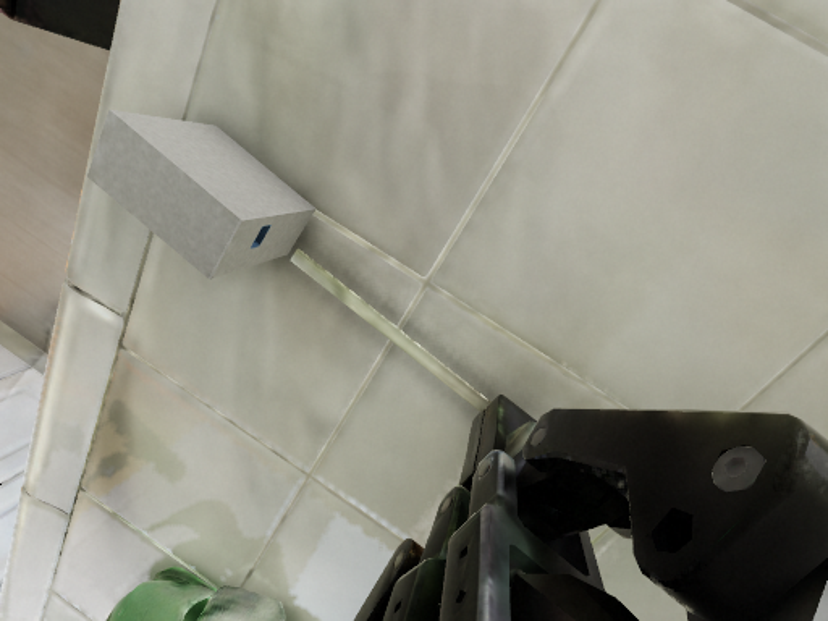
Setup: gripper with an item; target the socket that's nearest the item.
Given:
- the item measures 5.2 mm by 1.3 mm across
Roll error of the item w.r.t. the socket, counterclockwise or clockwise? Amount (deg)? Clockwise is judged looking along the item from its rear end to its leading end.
Unclear from this view: probably between 41° clockwise and 9° counterclockwise. A closer look or another angle would help.
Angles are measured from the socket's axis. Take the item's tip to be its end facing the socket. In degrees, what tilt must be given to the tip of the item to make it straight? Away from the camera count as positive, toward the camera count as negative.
+2°
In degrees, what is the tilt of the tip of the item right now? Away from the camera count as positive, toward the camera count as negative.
-2°
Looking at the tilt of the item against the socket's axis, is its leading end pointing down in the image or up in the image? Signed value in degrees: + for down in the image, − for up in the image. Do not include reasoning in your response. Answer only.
1
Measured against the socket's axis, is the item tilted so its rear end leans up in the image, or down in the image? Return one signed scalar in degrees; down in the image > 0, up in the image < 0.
-1
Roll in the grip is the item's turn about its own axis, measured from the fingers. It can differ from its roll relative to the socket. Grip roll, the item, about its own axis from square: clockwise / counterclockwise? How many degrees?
Unclear from this view: somewhere between 43° clockwise and 7° counterclockwise. A closer look or another angle would help.
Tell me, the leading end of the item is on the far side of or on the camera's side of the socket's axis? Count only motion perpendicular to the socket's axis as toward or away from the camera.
far side
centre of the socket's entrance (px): [260, 236]
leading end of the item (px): [294, 254]
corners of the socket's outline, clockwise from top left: [262, 226], [271, 225], [259, 246], [250, 248]
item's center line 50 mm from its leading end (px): [408, 345]
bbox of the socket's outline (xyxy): [250, 225, 271, 248]
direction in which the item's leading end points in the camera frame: [-0.78, -0.62, -0.02]
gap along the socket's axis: 9.2 mm
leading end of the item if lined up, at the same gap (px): [282, 255]
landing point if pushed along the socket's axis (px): [273, 237]
